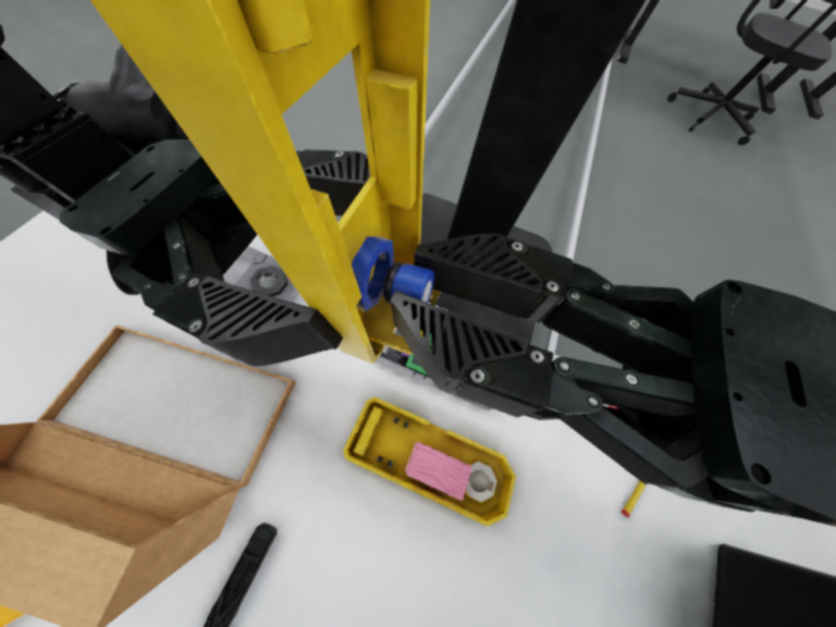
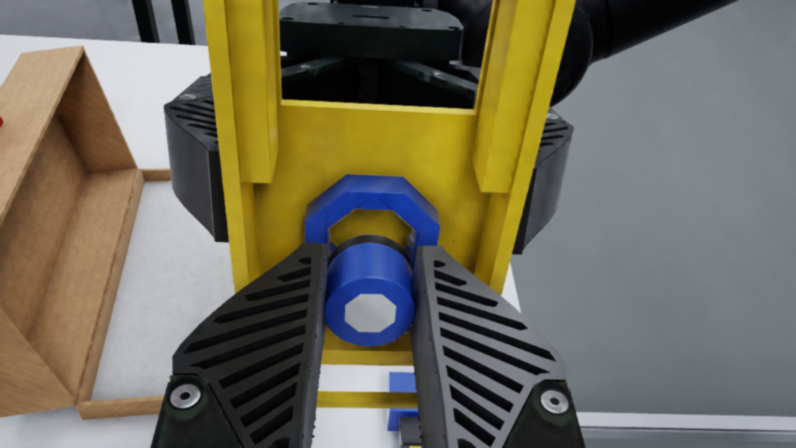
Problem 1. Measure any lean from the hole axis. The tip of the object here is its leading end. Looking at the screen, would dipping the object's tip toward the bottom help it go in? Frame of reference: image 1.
No

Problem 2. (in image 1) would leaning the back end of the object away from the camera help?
yes

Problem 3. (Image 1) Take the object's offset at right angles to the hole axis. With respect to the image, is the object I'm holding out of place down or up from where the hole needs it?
down
